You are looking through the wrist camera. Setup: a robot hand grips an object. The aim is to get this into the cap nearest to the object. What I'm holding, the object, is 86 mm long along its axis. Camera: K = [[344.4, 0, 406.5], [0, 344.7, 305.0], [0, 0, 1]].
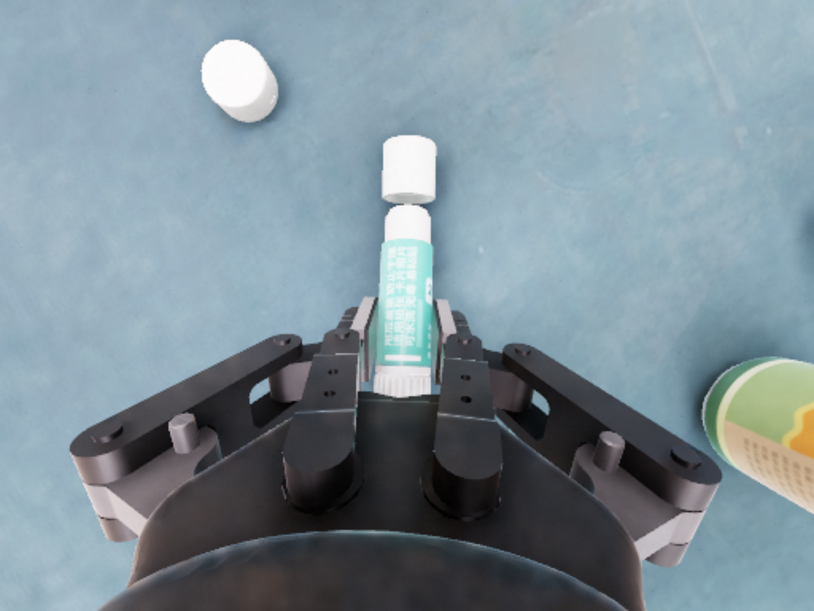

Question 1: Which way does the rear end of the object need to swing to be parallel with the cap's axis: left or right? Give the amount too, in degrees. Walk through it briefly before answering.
Leading end at (408, 213)
50 mm back along its center line: (404, 317)
If it were straight, that would be at (406, 318)
The difference has a component of 1.3 px left
At about 2.13 px/mm, that's 1.3 / 2.13 = 0.6 mm
Its rear end leans asin(0.6 / 50) = 1° that way, so its leading end points right
So: right, 1°

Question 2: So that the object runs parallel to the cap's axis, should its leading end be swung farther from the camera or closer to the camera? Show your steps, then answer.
If it were straight, the object would be seen about 80° from end-on
It's seen about 65° from end-on
Its rear end leans 80 - 65 = 15° closer to the camera, so its leading end points farther from the camera
So: closer

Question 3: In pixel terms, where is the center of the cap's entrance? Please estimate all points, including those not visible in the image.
(408, 199)

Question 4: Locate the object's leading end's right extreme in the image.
(427, 214)

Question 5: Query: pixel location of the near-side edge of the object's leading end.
(408, 204)

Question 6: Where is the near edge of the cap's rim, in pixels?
(408, 193)

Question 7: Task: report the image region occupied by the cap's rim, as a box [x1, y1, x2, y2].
[386, 193, 430, 203]

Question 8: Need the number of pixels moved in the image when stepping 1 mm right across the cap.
2.1

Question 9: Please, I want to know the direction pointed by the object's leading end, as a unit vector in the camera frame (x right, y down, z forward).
[0.03, -0.98, 0.18]

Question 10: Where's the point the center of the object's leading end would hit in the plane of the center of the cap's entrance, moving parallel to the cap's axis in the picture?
(408, 197)

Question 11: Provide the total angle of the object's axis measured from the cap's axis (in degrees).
15°
